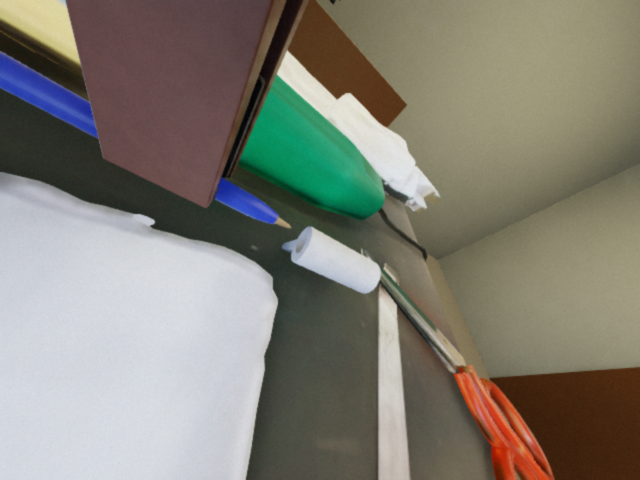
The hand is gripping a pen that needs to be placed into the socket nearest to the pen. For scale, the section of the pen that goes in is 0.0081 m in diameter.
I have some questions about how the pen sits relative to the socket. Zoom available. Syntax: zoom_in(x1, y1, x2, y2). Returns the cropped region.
zoom_in(220, 180, 320, 280)
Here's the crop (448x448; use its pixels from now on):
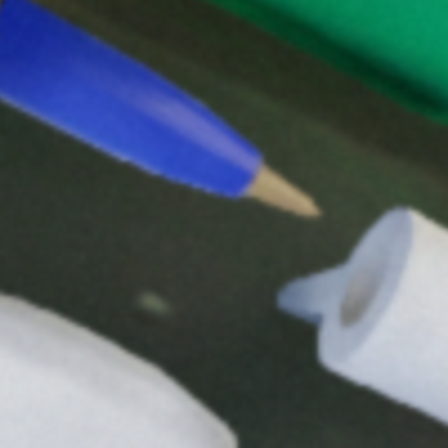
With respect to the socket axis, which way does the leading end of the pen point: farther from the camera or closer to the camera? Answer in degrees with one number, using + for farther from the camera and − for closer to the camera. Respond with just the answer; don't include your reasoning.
0
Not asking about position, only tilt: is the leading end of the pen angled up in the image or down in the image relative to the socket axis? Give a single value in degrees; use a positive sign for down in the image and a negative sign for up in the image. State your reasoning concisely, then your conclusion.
Leading end at (323, 216)
20 mm back along its center line: (123, 108)
If it were straight, that would be at (122, 109)
The difference has a component of 2.2 px up in the image
At about 11.6 px/mm, that's 2.2 / 11.6 = 0.2 mm
Its tail end leans asin(0.2 / 20) = 1° that way, so its leading end points down in the image
=> 1
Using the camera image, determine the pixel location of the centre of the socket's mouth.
(363, 285)
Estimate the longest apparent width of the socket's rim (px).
93
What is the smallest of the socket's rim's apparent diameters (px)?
30
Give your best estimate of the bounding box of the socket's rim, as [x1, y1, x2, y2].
[339, 244, 389, 327]
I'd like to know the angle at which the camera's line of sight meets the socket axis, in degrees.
71
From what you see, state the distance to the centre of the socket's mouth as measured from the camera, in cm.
8.1 cm
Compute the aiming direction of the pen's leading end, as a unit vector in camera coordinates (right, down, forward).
[0.80, 0.44, 0.39]
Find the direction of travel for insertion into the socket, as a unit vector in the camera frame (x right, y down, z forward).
[0.81, 0.44, 0.40]
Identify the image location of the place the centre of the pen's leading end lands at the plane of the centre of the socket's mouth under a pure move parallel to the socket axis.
(377, 245)
